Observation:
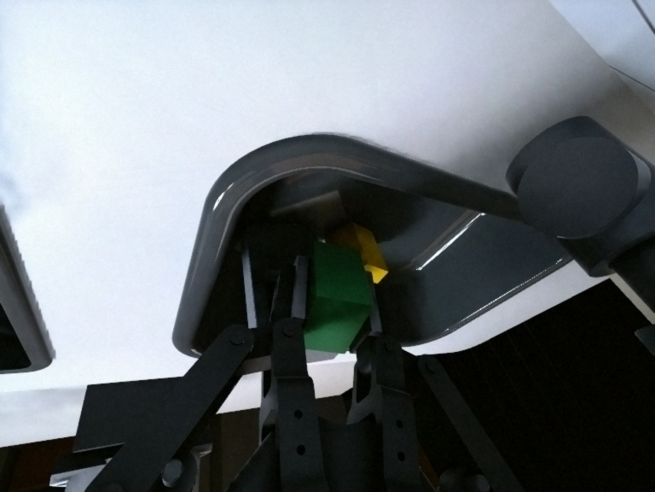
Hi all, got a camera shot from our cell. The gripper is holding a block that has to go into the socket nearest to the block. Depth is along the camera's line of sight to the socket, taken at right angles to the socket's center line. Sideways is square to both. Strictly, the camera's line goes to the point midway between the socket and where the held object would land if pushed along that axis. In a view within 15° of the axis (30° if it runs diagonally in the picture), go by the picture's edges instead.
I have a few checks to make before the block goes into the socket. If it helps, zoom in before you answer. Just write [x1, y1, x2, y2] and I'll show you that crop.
[220, 220, 450, 450]
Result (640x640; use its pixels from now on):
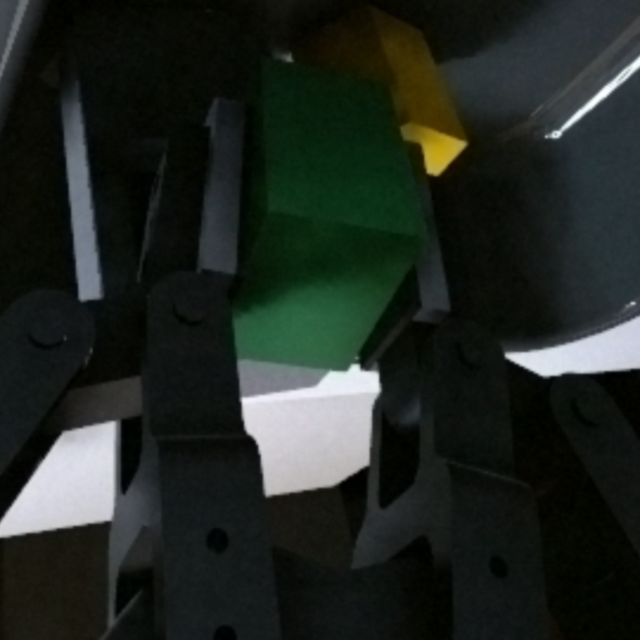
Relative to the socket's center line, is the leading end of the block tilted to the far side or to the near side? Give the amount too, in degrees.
Near side, 11°
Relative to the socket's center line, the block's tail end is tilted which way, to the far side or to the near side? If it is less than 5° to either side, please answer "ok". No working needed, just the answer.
Far side
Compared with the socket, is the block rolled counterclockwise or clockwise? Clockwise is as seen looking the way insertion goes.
Clockwise
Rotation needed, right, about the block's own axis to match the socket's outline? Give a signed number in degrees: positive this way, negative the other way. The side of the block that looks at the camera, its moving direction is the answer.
14
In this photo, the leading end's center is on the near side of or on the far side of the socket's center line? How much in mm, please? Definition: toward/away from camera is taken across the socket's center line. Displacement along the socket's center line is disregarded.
Near side, 8.0 mm
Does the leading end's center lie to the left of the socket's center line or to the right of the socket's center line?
Right
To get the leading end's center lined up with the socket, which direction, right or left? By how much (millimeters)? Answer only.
Left, 17.8 mm
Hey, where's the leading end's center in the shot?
(272, 276)
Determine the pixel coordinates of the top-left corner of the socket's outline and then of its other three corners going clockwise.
(119, 139), (245, 136), (287, 307), (145, 323)
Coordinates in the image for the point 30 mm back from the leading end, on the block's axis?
(323, 166)
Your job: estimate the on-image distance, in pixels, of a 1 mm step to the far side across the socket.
4.2
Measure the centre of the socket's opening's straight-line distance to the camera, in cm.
17.5 cm
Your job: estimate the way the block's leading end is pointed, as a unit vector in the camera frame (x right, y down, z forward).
[-0.32, 0.77, 0.56]
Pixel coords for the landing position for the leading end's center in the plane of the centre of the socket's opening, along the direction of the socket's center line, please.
(259, 294)
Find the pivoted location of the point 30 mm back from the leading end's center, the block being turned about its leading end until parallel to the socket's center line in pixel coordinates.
(325, 195)
